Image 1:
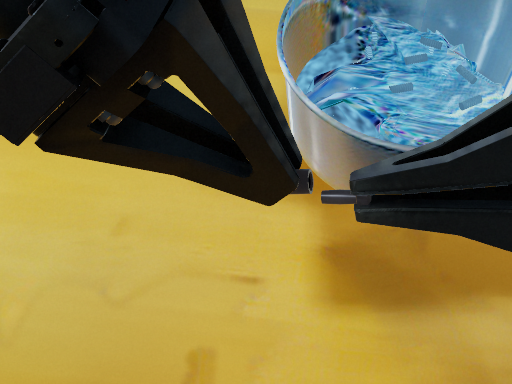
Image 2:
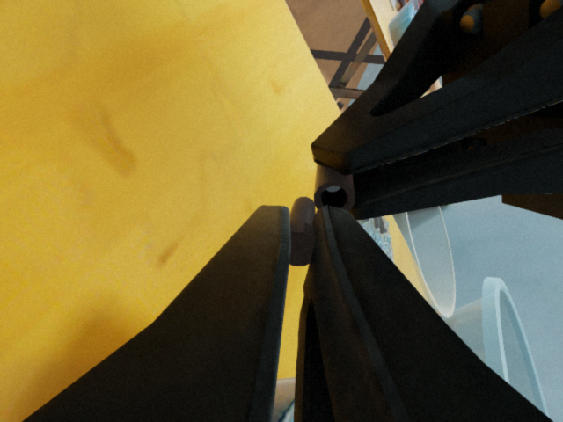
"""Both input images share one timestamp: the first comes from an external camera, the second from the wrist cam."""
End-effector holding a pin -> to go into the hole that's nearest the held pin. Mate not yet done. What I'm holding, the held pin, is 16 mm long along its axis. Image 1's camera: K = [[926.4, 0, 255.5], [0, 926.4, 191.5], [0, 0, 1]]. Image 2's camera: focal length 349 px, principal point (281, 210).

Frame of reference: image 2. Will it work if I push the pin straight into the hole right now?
No. Tilt the pin's tail end 4 degrees to the far side, pivoting on its leading end. Move the pin 5.9 mm right. Then slide it straight in.
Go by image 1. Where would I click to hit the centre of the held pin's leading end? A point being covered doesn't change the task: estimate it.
(322, 197)
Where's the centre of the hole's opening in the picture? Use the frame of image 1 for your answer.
(310, 181)
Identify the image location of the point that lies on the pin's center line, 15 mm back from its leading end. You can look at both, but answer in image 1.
(366, 196)
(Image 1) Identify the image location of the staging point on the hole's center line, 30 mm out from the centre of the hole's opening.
(399, 178)
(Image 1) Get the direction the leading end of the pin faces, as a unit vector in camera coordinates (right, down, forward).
[-0.94, 0.01, 0.35]
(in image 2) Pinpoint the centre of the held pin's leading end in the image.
(304, 206)
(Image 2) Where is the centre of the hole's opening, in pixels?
(333, 199)
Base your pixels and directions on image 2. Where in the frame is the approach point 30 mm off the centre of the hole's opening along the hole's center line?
(334, 304)
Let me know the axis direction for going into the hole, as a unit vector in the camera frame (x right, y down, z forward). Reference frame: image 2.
[0.13, -0.49, 0.86]
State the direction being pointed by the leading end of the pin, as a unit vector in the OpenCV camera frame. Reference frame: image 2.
[0.12, -0.44, 0.89]
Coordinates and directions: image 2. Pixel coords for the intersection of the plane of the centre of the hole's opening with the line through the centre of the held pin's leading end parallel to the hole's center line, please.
(305, 198)
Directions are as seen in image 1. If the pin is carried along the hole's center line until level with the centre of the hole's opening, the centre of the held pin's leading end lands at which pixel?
(312, 197)
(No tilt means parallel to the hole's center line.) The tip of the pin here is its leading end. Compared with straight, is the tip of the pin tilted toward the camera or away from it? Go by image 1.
The tip is tilted 4° away from the camera.
